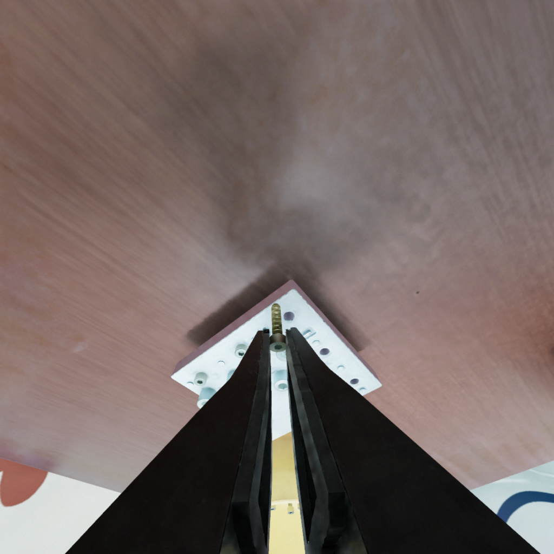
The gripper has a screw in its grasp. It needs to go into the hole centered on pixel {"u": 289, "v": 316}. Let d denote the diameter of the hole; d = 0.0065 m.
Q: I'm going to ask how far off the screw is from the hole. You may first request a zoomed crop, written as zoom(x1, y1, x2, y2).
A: zoom(210, 240, 350, 380)
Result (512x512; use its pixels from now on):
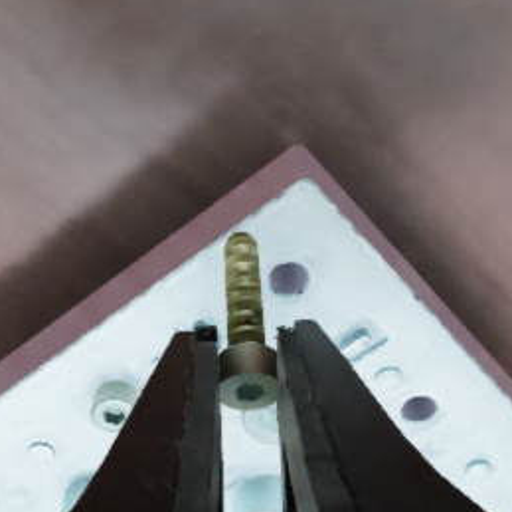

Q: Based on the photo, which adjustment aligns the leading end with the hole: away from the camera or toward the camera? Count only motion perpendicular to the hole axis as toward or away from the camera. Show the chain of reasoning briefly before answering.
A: Leading end at (240, 239), hole at (289, 279)
Gap along the axis ≈ 11.3 mm
Pushed straight in, it lands at (238, 198)
Its miss has a component of 85.7 px toward the camera
Scale that way ≈ 5.16 px/mm
Offset = 85.7 / 5.16 = 16.6 mm
Answer: Away

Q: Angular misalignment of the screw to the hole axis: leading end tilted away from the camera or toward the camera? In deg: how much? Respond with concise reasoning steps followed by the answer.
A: Leading end at (240, 239)
20 mm back along its center line: (247, 360)
If it were straight, that would be at (245, 334)
The difference has a component of 28.7 px away from the camera
At about 6.3 px/mm, that's 28.7 / 6.3 = 4.6 mm
Its rear end leans asin(4.6 / 20) = 13° that way, so its leading end points toward the camera
Answer: Toward, 13°

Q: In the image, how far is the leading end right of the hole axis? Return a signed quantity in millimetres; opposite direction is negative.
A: -6.8

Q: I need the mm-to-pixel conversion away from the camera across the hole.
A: 4.9

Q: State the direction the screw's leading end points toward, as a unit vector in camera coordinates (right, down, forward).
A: [-0.05, -0.64, 0.77]

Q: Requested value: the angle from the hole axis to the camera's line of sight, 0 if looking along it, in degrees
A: 38°

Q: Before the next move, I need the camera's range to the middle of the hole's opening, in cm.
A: 13.3 cm

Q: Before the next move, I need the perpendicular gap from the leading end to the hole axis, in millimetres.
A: 18.0 mm
